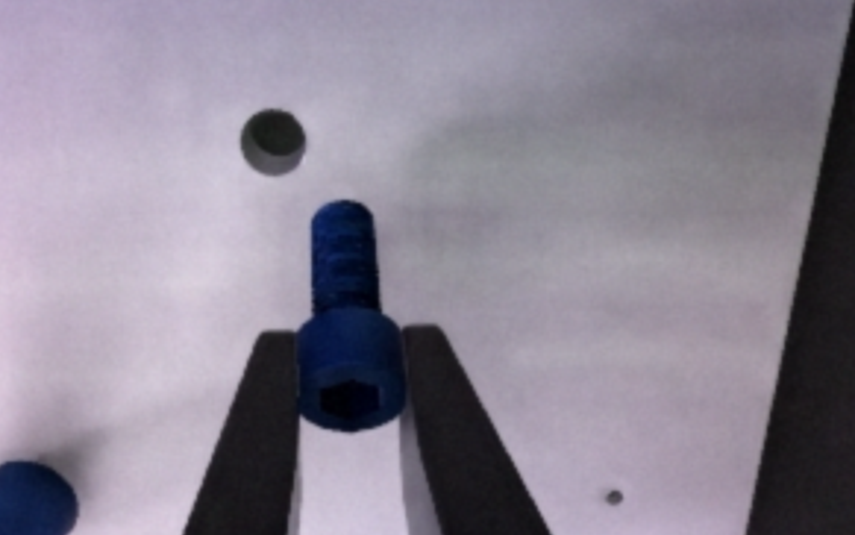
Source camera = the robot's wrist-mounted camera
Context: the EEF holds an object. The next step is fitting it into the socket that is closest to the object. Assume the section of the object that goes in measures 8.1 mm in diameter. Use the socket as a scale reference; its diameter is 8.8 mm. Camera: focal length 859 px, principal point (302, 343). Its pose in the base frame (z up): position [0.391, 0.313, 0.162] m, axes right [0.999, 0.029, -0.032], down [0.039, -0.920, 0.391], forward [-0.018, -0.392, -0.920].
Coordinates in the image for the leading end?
(342, 221)

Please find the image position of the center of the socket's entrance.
(273, 142)

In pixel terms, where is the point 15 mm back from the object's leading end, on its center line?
(346, 308)

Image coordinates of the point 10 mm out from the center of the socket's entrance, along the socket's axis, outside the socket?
(268, 156)

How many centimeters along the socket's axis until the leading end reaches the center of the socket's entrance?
Unclear when looking along the axis: probably 0.80 to 2.10 cm. A look from the side would settle it.

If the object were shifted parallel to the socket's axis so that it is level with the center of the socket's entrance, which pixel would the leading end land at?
(341, 198)

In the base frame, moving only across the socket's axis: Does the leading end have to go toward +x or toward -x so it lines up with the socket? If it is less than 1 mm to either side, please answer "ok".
-x

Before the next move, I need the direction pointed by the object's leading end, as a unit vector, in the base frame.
[-0.05, 0.46, -0.89]

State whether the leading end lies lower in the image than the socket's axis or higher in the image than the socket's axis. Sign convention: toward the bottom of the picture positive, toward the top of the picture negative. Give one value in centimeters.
0.77

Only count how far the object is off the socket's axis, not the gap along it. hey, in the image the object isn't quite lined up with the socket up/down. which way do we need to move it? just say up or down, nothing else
up

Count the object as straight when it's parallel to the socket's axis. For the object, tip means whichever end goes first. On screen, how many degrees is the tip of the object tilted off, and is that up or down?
27°, up

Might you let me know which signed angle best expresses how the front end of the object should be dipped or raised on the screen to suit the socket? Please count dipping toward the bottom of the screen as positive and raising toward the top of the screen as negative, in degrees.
+27°

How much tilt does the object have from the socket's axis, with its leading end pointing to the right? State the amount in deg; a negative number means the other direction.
-2

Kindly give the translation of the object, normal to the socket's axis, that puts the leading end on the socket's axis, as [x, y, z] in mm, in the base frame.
[-9.7, 7.4, 0.0]
